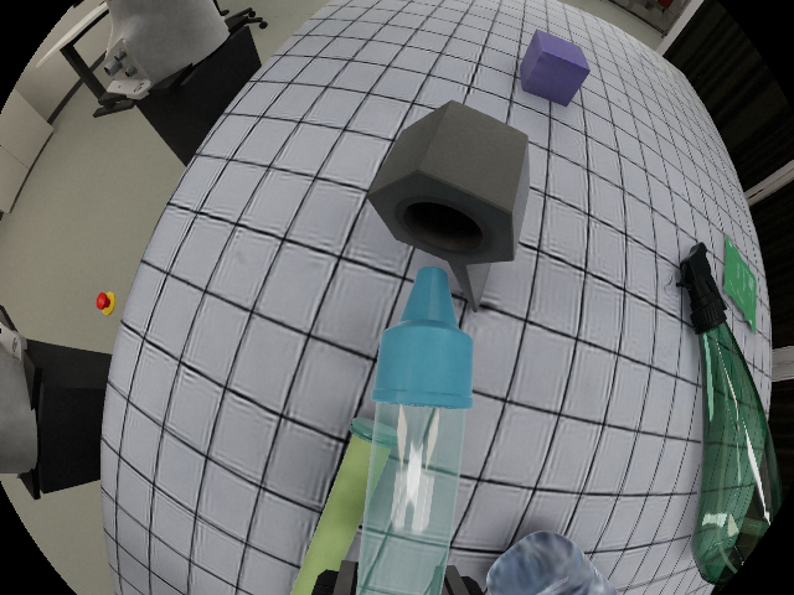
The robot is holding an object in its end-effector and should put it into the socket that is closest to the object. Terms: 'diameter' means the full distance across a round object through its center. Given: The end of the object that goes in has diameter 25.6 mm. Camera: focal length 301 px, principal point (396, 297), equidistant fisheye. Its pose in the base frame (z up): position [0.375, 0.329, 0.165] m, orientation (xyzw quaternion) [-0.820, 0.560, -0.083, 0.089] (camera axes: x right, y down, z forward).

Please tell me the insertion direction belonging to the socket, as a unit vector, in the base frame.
[1.00, 0.00, 0.00]

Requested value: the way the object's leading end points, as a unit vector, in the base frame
[0.96, 0.25, -0.12]

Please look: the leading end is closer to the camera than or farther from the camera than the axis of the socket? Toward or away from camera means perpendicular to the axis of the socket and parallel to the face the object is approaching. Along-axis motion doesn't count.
Farther

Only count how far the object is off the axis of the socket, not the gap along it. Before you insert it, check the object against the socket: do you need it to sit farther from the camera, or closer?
Closer

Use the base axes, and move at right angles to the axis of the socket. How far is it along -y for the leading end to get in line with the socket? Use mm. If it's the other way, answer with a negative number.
-2

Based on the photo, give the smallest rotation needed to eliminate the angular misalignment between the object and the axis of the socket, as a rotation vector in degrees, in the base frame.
[0, -7, -15]

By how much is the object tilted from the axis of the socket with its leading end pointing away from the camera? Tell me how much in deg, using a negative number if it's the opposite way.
7

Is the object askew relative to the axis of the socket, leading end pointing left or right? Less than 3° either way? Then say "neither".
Left

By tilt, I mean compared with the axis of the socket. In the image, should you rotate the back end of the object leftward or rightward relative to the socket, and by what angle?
Leftward, 15°

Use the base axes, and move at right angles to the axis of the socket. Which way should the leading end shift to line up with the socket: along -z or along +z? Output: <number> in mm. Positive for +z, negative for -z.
17

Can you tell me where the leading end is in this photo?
(432, 272)

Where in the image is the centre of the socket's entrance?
(442, 228)

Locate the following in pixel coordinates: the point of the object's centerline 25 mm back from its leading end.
(427, 338)

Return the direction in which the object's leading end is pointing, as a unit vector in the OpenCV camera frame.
[0.11, -0.93, 0.36]

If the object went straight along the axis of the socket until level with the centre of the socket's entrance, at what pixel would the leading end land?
(439, 251)

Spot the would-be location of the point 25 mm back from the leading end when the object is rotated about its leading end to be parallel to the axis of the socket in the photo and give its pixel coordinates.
(408, 335)
